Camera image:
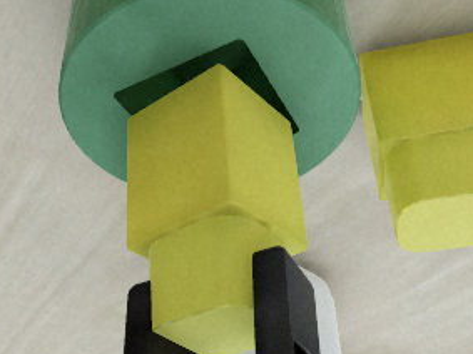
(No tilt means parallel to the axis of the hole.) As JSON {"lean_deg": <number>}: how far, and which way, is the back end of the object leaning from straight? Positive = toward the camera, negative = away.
{"lean_deg": -5}
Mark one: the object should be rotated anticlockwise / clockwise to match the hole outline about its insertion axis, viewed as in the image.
clockwise
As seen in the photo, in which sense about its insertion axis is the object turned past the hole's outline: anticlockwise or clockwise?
anticlockwise
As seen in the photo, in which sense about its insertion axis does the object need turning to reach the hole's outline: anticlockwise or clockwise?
clockwise
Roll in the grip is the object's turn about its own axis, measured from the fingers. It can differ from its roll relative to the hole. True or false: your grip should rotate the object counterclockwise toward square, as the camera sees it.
False
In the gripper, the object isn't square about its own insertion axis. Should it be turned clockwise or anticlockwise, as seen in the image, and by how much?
clockwise, 11°
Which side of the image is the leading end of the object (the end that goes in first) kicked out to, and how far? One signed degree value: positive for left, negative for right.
2°
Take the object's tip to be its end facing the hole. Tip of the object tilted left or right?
Left
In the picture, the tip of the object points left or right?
left
